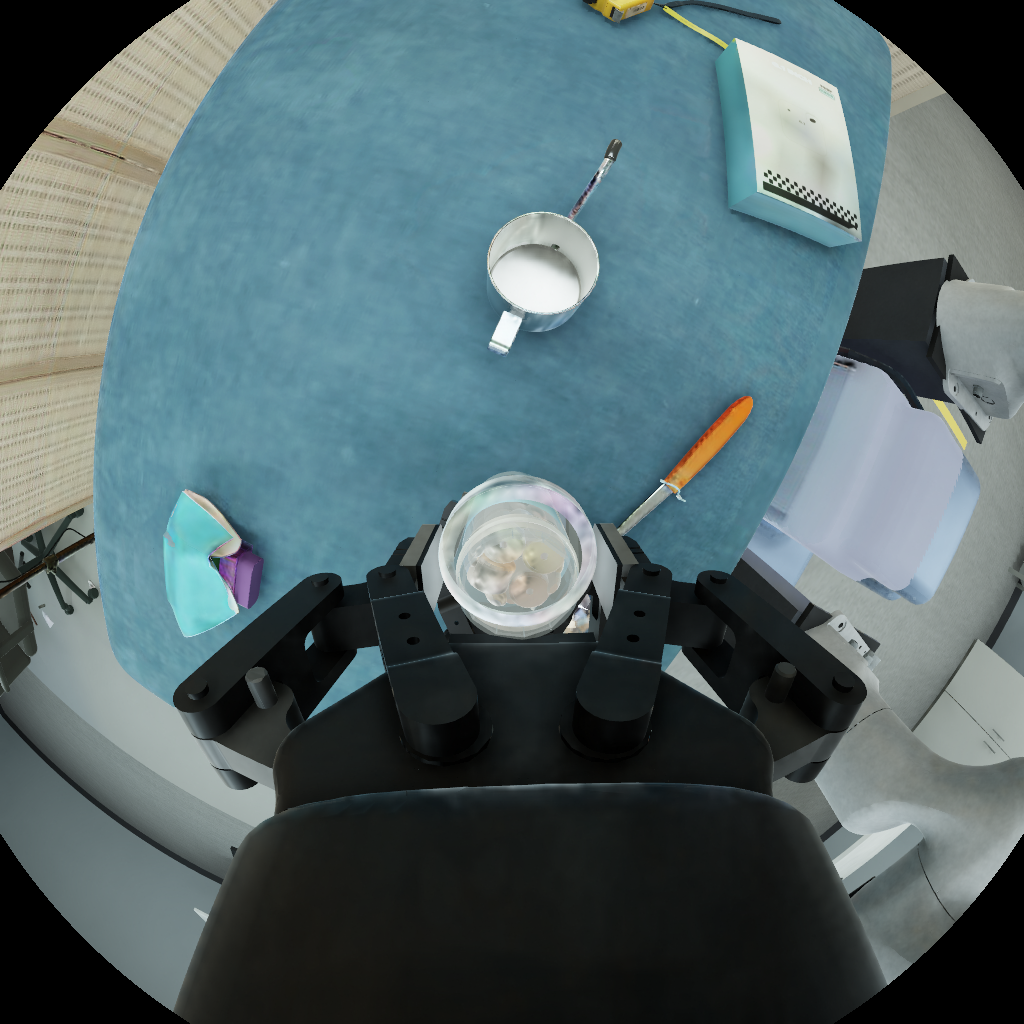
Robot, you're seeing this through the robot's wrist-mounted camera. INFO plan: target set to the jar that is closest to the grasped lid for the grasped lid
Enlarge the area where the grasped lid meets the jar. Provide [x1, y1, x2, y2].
[310, 350, 660, 700]
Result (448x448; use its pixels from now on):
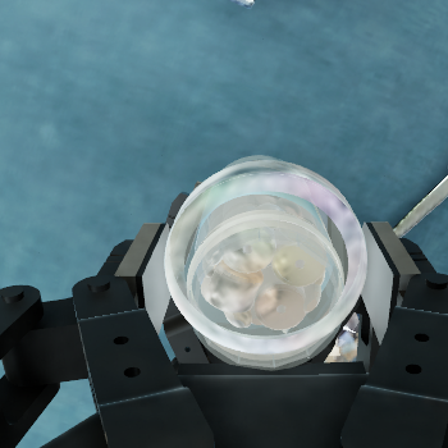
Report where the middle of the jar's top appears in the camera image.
(269, 307)
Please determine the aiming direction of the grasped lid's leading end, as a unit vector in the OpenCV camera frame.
[-0.01, -0.32, 0.95]
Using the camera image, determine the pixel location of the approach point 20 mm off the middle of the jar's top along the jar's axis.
(271, 341)
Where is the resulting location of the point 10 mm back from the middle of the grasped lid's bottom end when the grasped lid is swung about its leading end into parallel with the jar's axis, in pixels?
(267, 269)
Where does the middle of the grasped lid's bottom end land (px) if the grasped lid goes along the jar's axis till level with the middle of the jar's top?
(264, 238)
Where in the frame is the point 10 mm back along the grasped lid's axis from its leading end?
(266, 269)
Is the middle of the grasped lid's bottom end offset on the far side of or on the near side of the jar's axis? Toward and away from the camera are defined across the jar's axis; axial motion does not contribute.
Near side
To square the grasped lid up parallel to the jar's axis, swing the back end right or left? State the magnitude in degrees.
Right, 0.3°
